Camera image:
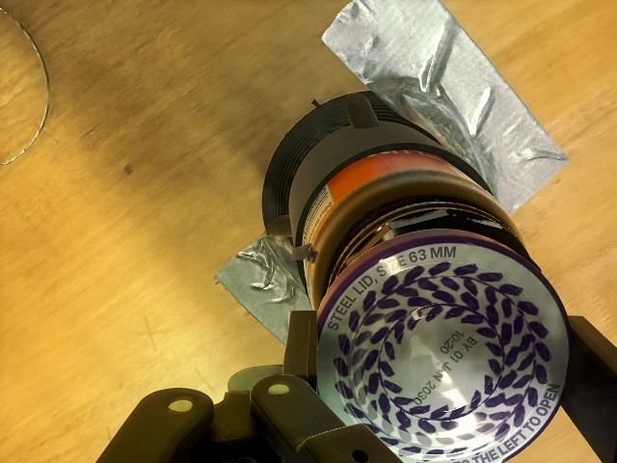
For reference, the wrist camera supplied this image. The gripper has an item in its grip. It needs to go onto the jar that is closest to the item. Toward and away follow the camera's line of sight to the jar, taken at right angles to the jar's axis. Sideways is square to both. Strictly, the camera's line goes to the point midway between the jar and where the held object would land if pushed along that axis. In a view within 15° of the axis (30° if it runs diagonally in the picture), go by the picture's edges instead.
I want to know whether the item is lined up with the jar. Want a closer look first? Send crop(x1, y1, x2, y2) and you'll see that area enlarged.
crop(230, 93, 600, 463)
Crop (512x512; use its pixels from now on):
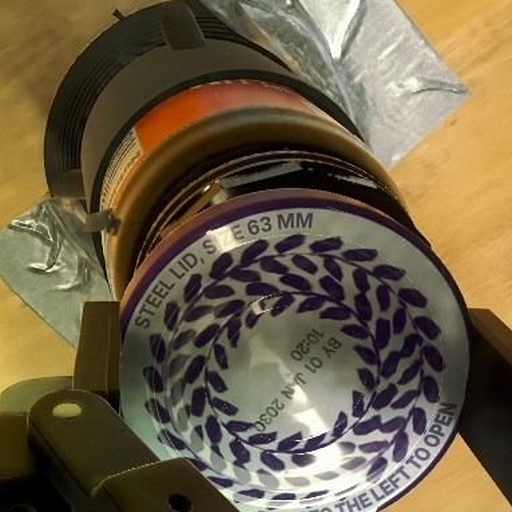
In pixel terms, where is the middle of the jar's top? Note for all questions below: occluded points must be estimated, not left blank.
(291, 315)
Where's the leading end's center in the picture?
(282, 354)
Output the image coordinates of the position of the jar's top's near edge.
(224, 190)
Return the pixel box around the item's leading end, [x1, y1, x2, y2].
[111, 187, 454, 505]
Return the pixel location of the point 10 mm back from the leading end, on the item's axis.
(294, 377)
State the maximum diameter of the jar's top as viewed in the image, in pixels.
304
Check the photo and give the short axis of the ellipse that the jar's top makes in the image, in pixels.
268
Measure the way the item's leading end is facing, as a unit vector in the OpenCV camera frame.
[-0.01, -0.23, 0.97]
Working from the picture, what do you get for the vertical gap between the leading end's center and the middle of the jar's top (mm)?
6.4
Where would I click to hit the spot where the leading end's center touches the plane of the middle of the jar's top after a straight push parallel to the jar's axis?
(274, 339)
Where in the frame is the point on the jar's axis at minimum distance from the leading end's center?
(299, 330)
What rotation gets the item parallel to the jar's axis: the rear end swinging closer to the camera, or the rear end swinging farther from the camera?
farther
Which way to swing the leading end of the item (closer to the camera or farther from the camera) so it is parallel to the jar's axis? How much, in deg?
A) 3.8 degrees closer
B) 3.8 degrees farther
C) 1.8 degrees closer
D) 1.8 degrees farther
A
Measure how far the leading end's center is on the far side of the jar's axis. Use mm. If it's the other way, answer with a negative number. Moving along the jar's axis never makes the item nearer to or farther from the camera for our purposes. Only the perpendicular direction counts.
2.9
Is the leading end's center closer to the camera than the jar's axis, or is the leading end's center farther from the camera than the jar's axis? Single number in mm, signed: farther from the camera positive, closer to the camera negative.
2.9
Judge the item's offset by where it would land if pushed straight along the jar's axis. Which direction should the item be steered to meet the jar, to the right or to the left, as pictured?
It should be steered to the right.
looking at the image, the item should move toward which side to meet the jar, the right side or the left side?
the right side
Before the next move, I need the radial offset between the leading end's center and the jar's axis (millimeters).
5.8
